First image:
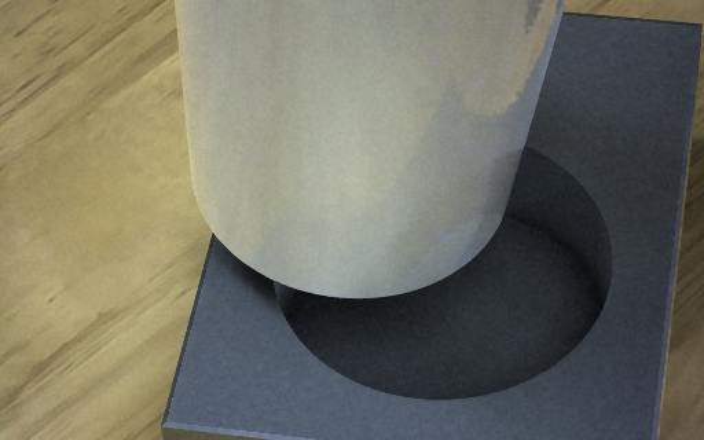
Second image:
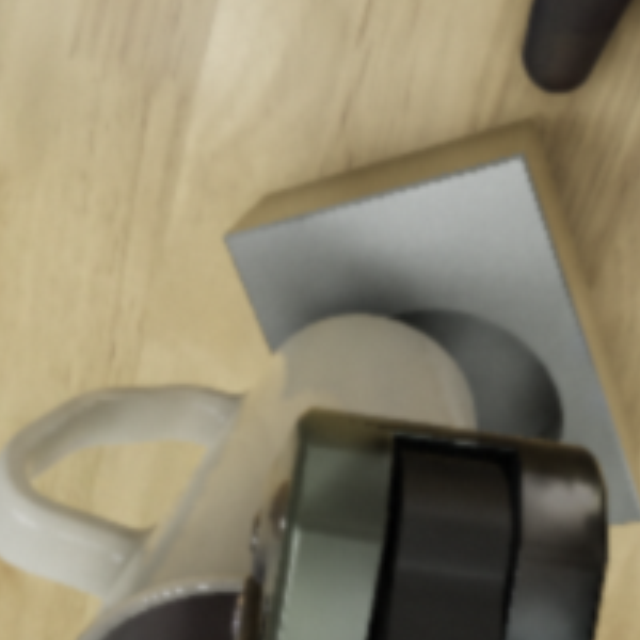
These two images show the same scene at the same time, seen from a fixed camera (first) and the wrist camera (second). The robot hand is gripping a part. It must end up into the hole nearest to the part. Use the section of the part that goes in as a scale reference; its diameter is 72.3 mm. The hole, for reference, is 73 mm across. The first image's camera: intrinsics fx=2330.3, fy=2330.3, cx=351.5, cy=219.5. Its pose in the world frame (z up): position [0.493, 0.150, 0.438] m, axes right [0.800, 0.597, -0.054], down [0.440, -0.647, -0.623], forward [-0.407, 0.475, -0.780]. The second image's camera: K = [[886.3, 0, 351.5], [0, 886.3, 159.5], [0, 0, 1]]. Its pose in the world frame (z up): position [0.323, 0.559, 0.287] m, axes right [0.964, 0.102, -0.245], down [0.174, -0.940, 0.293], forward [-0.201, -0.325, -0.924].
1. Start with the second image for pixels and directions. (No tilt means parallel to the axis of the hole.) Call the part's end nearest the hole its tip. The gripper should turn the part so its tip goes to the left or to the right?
So the tip goes to the right.
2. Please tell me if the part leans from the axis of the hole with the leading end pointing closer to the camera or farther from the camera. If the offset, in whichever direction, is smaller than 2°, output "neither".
farther
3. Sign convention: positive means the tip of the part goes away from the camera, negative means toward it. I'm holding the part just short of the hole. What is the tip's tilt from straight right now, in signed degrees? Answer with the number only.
5
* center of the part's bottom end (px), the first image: (350, 176)
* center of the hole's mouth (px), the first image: (441, 258)
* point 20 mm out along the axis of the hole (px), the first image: (439, 199)
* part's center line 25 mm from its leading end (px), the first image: (357, 99)
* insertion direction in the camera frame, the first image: [0.05, 0.62, 0.78]
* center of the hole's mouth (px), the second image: (446, 412)
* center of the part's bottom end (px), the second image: (365, 412)
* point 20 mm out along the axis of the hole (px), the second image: (436, 449)
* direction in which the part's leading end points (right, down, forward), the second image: [0.15, -0.24, 0.96]
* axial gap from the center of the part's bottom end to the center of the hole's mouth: 10.9 mm
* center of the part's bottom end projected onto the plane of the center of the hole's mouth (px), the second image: (373, 394)
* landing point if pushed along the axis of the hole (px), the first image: (353, 207)
